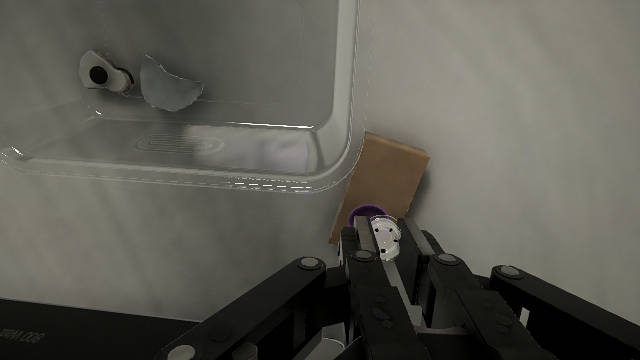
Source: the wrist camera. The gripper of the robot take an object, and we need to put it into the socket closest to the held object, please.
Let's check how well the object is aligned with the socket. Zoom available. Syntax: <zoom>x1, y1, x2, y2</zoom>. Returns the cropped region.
<zoom>340, 160, 450, 270</zoom>
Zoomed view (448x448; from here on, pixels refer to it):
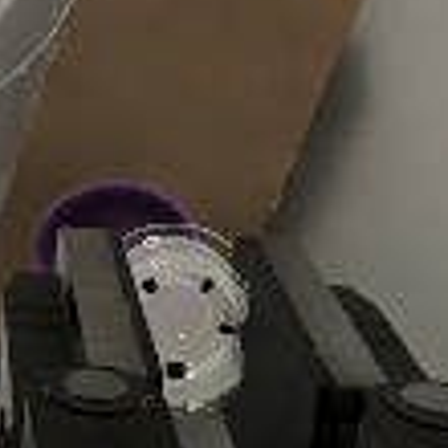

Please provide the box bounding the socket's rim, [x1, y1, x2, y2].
[36, 186, 196, 331]

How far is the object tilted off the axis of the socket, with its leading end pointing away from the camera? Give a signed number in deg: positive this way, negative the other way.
6

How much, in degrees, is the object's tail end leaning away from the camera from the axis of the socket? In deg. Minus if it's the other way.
-6

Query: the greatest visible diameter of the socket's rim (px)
160 px

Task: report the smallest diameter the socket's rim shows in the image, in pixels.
144 px

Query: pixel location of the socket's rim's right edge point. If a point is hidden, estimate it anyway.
x=195, y=251

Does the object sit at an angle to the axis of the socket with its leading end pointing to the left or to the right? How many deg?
left, 1°

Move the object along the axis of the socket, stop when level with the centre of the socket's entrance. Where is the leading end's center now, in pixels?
x=157, y=218

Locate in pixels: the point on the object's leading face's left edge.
x=88, y=309

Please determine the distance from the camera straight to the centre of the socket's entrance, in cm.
19.7 cm

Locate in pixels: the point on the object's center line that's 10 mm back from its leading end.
x=178, y=330

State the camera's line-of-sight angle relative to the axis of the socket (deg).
25°

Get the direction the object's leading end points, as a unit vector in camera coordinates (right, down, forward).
[0.09, -0.19, 0.98]

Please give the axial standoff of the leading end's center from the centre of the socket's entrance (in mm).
24.5 mm

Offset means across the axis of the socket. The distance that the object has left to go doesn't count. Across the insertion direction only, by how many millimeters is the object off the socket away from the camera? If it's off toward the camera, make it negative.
-5.4 mm

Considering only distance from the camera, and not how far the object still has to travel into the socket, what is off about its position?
It is too close to the camera

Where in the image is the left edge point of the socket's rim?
x=36, y=268

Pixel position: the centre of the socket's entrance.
x=115, y=259

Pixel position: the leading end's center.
x=171, y=300

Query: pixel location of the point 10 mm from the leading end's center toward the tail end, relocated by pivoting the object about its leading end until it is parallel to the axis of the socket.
x=177, y=340

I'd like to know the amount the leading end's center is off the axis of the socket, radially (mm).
8.2 mm
